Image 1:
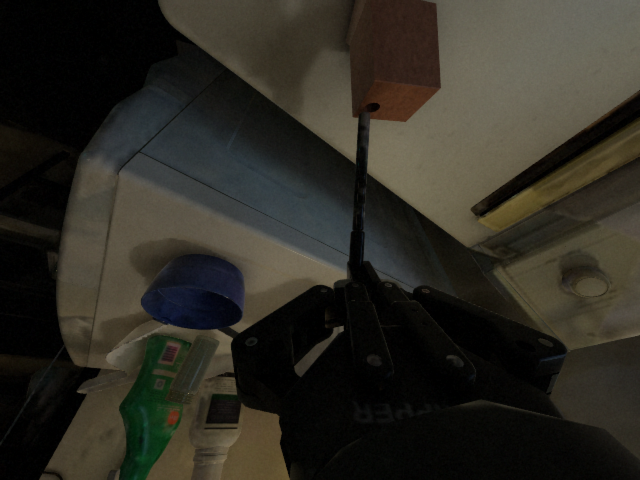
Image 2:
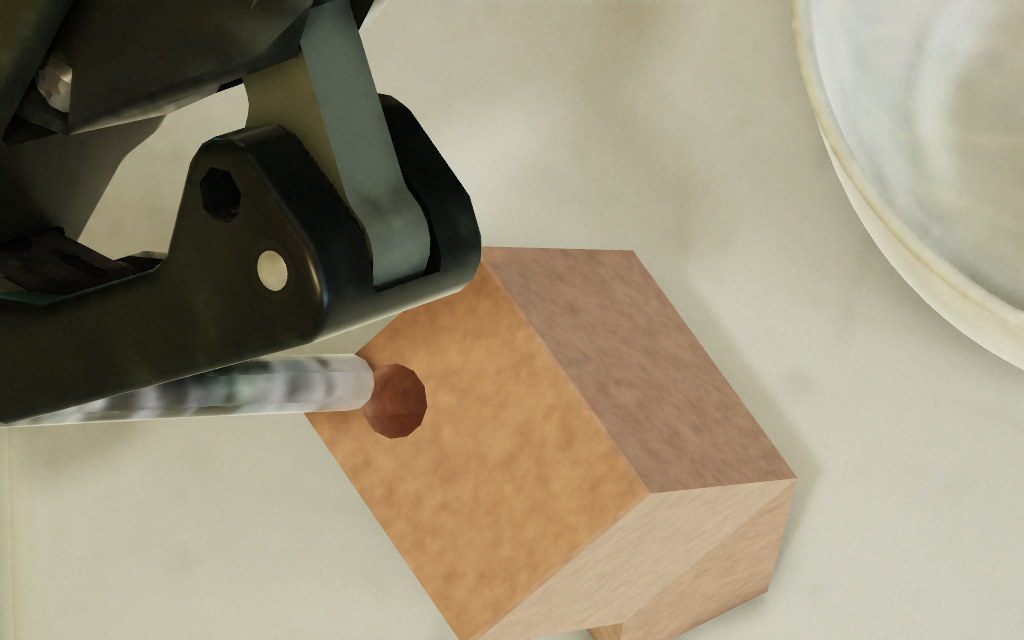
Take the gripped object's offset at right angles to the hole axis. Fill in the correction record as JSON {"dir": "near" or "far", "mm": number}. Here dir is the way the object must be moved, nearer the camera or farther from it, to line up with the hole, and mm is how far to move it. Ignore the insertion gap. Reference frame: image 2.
{"dir": "near", "mm": 4.4}
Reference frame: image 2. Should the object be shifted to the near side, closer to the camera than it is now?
Yes
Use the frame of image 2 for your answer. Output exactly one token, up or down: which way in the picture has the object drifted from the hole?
up
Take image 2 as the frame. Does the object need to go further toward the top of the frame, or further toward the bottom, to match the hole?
Further toward the bottom
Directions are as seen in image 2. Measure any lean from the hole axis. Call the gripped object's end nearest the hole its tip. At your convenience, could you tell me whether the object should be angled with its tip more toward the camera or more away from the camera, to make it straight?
Away
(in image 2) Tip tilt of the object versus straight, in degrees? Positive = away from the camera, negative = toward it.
-7°
